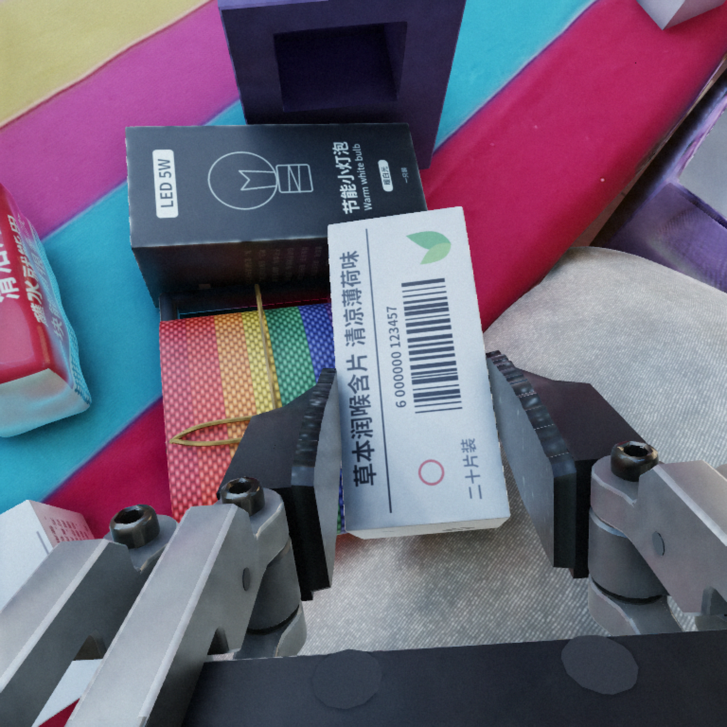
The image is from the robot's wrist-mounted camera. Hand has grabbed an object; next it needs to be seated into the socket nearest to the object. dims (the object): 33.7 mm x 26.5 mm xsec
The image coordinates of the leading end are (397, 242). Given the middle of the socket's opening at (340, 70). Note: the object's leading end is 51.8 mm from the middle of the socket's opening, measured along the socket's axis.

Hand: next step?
Tilt the object's tail end 4 degrees to the right and 4 degrees away from the viewer, pivoting on its leading end. Turn it 9 degrees clockwise, as seen from its tail end. Shift the object 6.8 mm to the left and 8.0 mm toward the viewer. Then push it straight in.

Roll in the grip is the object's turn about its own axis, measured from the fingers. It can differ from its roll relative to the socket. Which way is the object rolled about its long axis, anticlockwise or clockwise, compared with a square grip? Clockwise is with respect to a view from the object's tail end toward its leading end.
Anticlockwise

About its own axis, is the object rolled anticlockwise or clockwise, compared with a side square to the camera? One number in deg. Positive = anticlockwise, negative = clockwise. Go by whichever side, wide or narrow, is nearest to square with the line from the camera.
+1

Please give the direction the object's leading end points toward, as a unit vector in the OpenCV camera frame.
[-0.07, -0.93, 0.35]

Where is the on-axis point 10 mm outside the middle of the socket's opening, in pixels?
(345, 99)

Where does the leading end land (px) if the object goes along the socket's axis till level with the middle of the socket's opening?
(368, 86)

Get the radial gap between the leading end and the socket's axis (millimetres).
10.5 mm
